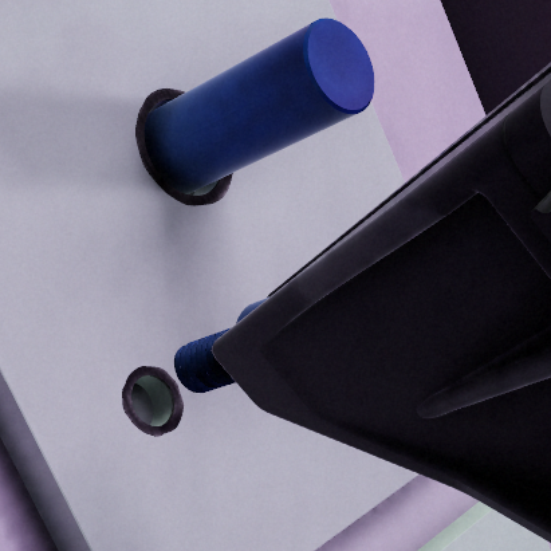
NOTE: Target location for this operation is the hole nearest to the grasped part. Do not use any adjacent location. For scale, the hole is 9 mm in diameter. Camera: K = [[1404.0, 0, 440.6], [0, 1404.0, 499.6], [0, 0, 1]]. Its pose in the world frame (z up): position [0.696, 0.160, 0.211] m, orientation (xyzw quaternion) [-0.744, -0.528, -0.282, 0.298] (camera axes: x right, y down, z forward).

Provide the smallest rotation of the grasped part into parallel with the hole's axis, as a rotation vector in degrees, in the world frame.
[1, 0, 0]
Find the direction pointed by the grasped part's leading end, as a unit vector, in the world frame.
[0.00, -0.01, -1.00]
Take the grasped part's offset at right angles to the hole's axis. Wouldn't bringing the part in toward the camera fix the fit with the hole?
No
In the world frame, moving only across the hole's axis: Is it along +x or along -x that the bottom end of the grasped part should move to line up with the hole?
+x
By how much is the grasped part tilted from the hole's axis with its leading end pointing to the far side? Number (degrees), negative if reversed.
-1
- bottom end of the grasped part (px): (194, 368)
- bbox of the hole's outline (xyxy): [131, 375, 174, 426]
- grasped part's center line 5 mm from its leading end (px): (214, 361)
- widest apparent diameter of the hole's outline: 53 px
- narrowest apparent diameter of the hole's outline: 41 px
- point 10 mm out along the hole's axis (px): (188, 389)
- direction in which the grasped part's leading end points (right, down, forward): [-0.74, 0.15, 0.65]
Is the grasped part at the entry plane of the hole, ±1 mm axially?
no
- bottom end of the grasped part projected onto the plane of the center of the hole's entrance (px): (104, 398)
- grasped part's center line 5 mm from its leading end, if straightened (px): (214, 361)
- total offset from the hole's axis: 9.9 mm
